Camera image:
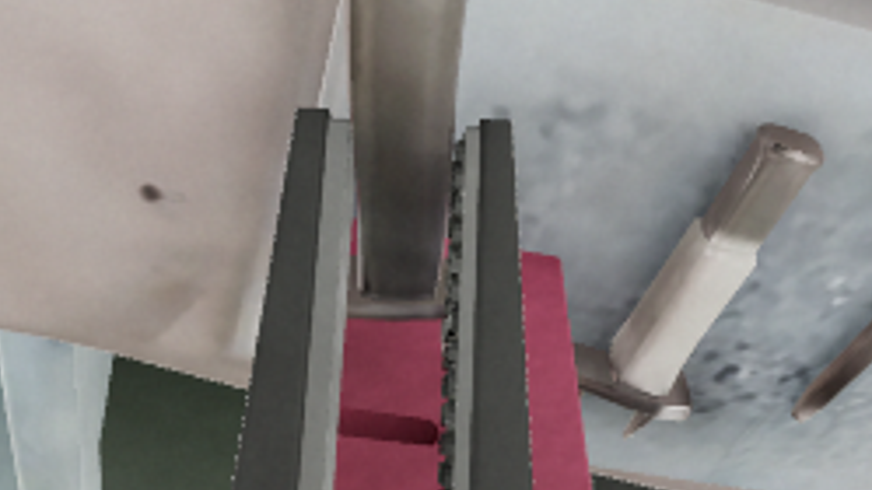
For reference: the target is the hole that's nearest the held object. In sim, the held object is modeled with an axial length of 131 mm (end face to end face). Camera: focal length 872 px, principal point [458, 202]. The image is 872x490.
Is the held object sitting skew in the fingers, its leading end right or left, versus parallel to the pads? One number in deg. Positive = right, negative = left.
0
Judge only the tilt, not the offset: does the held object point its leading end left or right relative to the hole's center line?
Right
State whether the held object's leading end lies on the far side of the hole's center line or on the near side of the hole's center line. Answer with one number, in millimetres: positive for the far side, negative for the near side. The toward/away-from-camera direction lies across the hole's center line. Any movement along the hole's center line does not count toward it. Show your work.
Leading end at [390, 354], hole at [374, 425]
Gap along the axis ≈ 14.9 mm
Pushed straight in, it lands at [376, 391]
Its miss has a component of 32.4 px to the far side
Scale that way ≈ 3.7 px/mm
Offset = 32.4 / 3.7 = 8.8 mm
So: 8.8
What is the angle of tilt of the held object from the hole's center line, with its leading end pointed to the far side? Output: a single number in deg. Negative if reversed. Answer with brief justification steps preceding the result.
Leading end at [390, 354]
50 mm back along its center line: [393, 229]
If it were straight, that would be at [451, 196]
The difference has a component of 44.0 px to the near side
At about 3.77 px/mm, that's 44.0 / 3.77 = 11.7 mm
Its back end leans asin(11.7 / 50) = 14° that way, so its leading end points to the far side
So: 14
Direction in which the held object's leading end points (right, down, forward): [-0.07, 0.58, 0.81]
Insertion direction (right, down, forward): [-0.28, 0.70, 0.66]
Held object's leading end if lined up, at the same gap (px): [389, 389]
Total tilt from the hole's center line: 16 deg
